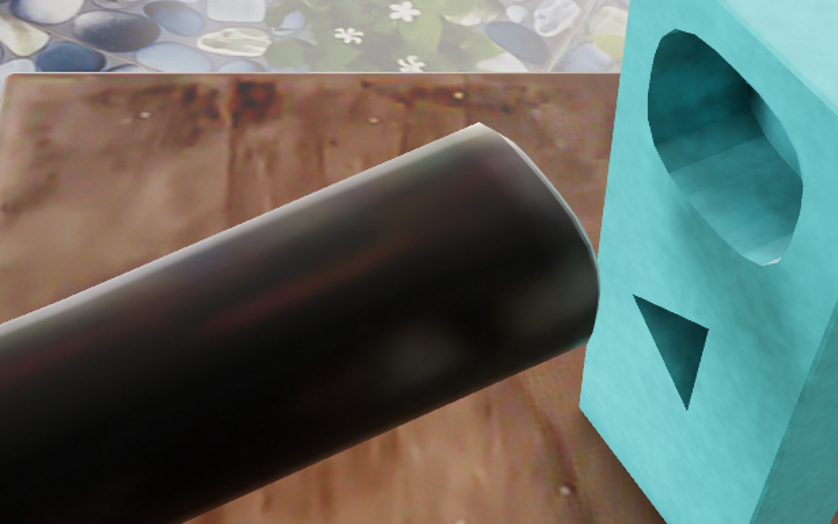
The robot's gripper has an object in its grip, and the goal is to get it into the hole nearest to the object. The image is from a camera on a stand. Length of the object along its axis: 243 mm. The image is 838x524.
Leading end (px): (543, 229)
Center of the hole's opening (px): (719, 149)
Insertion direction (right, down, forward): [0.82, -0.41, 0.39]
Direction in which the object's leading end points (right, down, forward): [0.82, -0.44, 0.37]
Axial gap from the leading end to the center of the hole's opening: 24 mm
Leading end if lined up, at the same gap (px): (557, 212)
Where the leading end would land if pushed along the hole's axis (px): (699, 167)
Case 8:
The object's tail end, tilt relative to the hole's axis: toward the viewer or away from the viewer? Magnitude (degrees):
1° away
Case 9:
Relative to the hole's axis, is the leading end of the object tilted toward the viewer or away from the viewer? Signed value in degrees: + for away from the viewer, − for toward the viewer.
-1
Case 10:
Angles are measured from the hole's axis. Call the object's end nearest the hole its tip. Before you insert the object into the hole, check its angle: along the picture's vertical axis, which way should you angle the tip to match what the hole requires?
Down
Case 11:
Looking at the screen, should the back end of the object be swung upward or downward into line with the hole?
upward
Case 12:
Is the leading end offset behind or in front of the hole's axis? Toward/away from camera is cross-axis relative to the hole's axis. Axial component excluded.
Behind
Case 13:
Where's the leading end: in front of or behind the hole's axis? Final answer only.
Behind
